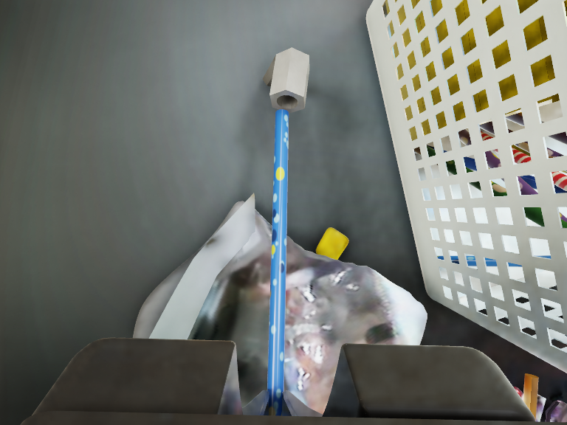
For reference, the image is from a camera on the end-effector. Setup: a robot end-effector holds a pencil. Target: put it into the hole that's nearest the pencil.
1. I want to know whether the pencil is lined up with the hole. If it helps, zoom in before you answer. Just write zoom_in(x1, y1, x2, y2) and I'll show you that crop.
zoom_in(230, 80, 330, 180)
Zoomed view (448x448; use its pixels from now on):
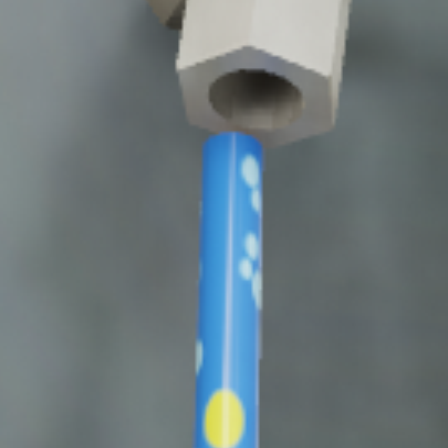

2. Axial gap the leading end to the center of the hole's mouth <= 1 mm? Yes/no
Yes

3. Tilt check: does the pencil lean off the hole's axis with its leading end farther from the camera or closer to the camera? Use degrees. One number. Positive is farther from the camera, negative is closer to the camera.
-1

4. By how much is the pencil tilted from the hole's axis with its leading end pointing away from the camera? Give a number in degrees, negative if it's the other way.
-1

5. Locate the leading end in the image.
x=232, y=147

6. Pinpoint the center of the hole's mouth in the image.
x=256, y=100

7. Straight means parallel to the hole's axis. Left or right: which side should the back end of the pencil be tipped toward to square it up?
Left

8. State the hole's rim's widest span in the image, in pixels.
98 px

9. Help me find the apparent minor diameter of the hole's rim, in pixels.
59 px

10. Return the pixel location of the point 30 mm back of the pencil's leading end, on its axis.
x=227, y=385

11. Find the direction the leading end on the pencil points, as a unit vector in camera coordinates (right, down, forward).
[0.02, -0.96, 0.29]

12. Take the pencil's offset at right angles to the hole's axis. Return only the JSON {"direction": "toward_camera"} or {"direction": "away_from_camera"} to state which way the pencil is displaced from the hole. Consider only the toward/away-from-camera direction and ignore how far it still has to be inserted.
{"direction": "away_from_camera"}

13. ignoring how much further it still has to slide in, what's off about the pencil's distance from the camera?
it's too far

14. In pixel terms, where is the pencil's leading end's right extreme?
x=262, y=149
